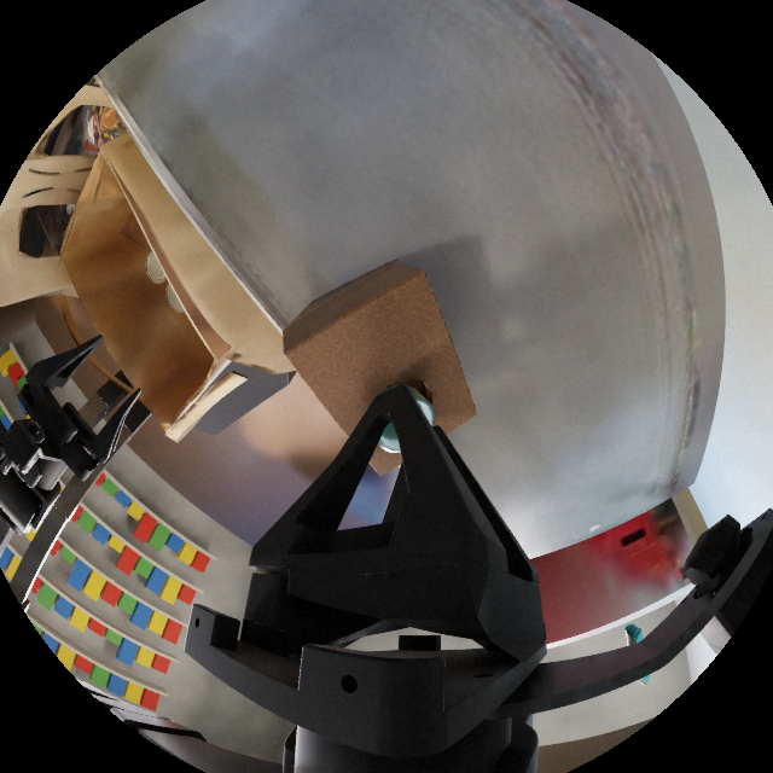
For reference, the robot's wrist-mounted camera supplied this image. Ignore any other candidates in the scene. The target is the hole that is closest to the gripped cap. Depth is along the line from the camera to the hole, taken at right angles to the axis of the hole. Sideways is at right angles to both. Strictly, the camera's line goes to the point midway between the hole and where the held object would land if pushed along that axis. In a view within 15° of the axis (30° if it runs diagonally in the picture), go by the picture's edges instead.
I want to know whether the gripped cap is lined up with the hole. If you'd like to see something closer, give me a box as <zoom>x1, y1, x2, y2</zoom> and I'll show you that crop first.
<zoom>330, 350, 490, 510</zoom>
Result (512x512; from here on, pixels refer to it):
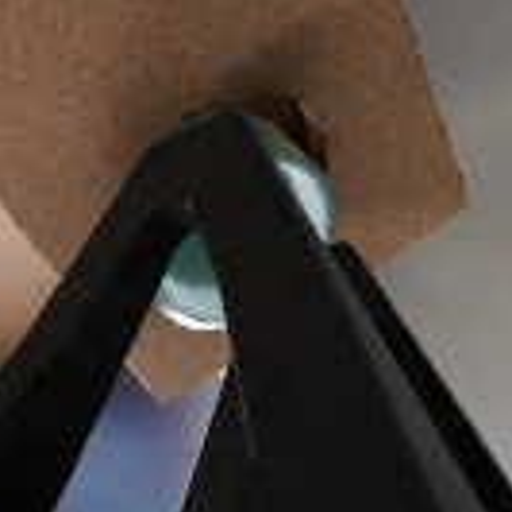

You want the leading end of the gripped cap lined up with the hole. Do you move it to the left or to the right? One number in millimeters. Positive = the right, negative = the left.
4.8

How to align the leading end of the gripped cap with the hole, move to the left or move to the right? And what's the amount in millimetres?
Right, 4.8 mm

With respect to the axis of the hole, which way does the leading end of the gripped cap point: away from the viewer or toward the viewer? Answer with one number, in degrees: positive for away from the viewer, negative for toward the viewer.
0.9

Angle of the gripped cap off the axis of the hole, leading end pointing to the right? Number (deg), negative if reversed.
-3.8

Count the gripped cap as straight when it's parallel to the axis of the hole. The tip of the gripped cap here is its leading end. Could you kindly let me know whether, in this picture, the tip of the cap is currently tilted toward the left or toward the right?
The tip is tilted toward the left.
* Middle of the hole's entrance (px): (236, 182)
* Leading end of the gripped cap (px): (209, 202)
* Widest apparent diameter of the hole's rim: 206 px
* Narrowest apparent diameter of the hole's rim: 159 px
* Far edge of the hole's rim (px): (278, 244)
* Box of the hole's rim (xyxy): [138, 88, 329, 267]
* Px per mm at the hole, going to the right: 7.0
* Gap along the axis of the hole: 2.7 mm
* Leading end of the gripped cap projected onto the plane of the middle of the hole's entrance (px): (203, 192)
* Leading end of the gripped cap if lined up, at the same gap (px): (244, 192)
